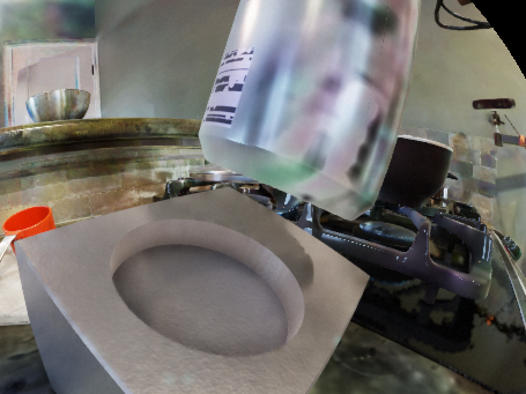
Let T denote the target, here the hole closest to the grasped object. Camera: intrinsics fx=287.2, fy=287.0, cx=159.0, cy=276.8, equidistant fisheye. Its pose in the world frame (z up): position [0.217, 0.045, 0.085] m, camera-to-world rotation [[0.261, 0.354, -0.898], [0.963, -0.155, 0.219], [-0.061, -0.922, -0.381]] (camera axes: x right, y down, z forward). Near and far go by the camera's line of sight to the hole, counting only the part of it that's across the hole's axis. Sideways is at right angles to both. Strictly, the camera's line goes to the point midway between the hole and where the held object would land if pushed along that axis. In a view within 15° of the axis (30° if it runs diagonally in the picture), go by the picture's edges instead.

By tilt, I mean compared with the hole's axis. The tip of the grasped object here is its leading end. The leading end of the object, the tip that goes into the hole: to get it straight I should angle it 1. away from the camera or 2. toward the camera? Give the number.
1
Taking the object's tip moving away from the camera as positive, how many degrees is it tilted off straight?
-14°
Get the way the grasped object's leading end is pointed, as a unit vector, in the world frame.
[-0.17, -0.29, -0.94]
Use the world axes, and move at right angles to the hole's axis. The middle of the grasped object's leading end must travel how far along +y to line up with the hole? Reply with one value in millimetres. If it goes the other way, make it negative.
-21.0
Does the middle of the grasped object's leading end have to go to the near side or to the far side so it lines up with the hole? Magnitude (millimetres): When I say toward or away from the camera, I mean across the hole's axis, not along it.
Near side, 21.5 mm
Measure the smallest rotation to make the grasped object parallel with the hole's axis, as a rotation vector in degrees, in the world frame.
[8, 10, -5]
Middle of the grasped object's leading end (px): (279, 187)
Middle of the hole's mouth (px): (213, 270)
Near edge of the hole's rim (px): (175, 342)
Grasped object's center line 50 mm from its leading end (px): (323, 47)
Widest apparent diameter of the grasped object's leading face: 163 px
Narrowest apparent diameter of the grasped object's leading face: 6 px
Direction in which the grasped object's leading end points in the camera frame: [-0.27, 0.85, 0.44]
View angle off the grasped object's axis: 89 degrees
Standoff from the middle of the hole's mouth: 23.8 mm
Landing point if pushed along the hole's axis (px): (254, 249)
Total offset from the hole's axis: 23.5 mm
